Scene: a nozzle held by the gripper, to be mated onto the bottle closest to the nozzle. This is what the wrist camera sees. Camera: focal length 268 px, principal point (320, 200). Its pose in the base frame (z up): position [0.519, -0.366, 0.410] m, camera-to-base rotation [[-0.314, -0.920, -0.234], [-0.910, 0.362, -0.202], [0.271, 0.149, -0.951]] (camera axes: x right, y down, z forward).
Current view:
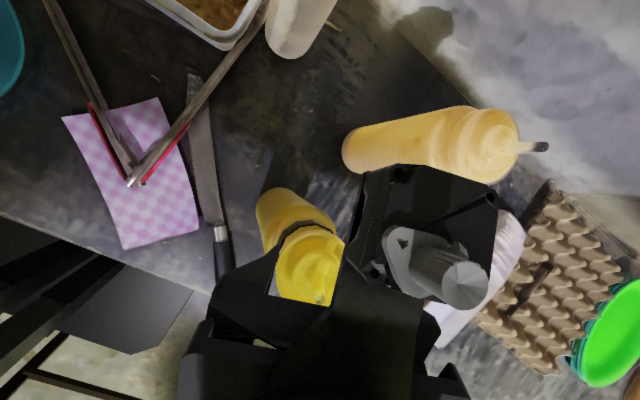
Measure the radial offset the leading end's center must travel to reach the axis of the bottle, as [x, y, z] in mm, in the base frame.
[5.4, -1.3, 0.0]

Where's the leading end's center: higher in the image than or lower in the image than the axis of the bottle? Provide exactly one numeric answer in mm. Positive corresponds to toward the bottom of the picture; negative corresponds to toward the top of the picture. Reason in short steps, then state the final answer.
Leading end at (314, 266), bottle at (310, 255)
Gap along the axis ≈ 8.9 mm
Pushed straight on, it lands at (311, 262)
Its miss has a component of 6.8 px toward the bottom of the picture
Scale that way ≈ 1.25 px/mm
Offset = 6.8 / 1.25 = 5.4 mm
Final answer: +5.4

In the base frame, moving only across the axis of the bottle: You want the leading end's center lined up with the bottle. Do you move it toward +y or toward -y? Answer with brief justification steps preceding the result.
Move to the right ≈ -0.5 mm, along [-0.33, -0.95, 0.00]
Move toward the bottom of the picture ≈ -5.5 mm, along [-0.95, 0.33, 0.00]
y: -0.5 × -0.95 + -5.5 × 0.33 = -1.3 mm
Final answer: -y

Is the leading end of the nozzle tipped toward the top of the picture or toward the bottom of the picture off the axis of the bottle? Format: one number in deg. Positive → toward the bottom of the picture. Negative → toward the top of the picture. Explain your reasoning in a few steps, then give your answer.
Leading end at (314, 266)
50 mm back along its center line: (320, 297)
If it were straight, that would be at (336, 301)
The difference has a component of 5.5 px toward the top of the picture
At about 1.68 px/mm, that's 5.5 / 1.68 = 3.3 mm
Its tail end leans asin(3.3 / 50) = 4° that way, so its leading end points toward the bottom of the picture
Final answer: +4

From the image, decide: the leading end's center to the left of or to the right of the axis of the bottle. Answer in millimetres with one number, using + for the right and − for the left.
+0.5

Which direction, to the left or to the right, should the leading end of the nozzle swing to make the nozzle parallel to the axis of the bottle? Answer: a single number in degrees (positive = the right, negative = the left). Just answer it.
-10

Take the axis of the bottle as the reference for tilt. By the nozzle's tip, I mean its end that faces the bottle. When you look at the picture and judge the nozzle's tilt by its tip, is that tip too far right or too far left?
The tip is too far right.

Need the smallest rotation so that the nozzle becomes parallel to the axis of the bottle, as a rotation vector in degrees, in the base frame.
[9, -7, 0]
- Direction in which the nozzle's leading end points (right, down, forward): [-0.09, -0.09, 0.99]
